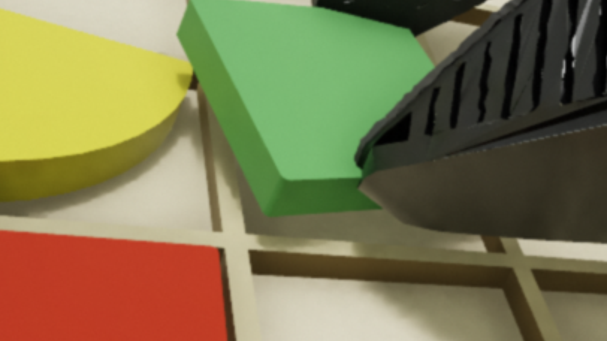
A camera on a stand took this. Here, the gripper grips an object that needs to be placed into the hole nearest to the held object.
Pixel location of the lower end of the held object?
[333, 118]

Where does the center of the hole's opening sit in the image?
[358, 159]

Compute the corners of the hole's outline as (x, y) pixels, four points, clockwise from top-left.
[219, 70], [443, 104], [507, 254], [243, 234]

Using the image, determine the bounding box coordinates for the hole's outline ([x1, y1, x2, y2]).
[219, 70, 507, 254]

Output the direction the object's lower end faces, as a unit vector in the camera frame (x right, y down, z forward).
[-0.48, 0.72, 0.50]

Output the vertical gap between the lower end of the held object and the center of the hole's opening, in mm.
4.8

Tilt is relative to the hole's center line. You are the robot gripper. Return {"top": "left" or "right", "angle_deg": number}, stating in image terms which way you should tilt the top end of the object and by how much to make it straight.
{"top": "left", "angle_deg": 7}

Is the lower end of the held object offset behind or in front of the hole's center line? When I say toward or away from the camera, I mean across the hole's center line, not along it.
In front

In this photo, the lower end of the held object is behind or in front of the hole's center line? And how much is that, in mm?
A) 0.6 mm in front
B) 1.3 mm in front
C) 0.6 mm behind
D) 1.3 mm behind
B

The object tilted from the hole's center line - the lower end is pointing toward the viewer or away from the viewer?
Away

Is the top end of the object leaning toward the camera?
Yes

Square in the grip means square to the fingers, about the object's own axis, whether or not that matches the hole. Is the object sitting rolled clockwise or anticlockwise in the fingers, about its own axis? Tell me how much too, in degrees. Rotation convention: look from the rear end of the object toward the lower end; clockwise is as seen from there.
15° anticlockwise

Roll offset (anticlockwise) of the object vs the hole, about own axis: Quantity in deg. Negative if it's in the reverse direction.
17

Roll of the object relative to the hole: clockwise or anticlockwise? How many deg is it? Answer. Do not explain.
17° anticlockwise

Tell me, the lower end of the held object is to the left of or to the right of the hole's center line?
Left

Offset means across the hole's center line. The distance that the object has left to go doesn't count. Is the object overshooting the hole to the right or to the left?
left
